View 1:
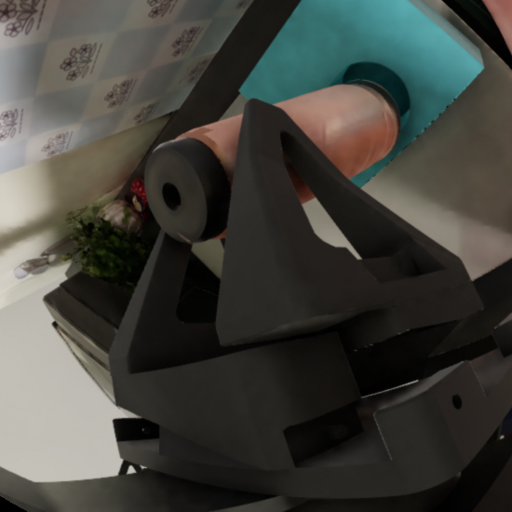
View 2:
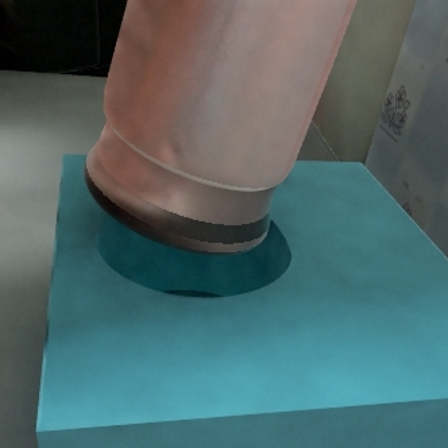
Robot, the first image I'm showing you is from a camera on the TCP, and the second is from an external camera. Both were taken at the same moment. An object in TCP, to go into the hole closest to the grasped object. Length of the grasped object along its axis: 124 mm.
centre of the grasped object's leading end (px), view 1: [360, 122]
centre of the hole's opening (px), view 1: [366, 104]
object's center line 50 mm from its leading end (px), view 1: [312, 143]
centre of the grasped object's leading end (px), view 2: [177, 202]
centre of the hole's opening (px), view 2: [196, 239]
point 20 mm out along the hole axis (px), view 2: [201, 161]
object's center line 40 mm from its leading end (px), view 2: [233, 34]
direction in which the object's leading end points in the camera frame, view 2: [-0.36, 0.75, 0.55]
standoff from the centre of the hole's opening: 7 mm
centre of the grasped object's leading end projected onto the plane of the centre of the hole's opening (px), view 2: [176, 225]
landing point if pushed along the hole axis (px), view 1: [363, 117]
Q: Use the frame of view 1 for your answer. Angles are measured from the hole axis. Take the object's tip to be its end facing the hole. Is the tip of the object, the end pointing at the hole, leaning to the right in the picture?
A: Yes
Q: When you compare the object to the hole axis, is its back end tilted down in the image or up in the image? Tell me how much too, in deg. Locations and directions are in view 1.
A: up, 9.7°
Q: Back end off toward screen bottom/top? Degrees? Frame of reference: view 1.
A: Toward screen top, 9.7°
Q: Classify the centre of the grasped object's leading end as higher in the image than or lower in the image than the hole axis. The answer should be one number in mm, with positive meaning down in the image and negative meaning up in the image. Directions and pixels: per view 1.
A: 8
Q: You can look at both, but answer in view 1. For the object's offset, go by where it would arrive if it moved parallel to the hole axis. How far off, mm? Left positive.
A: 1 mm
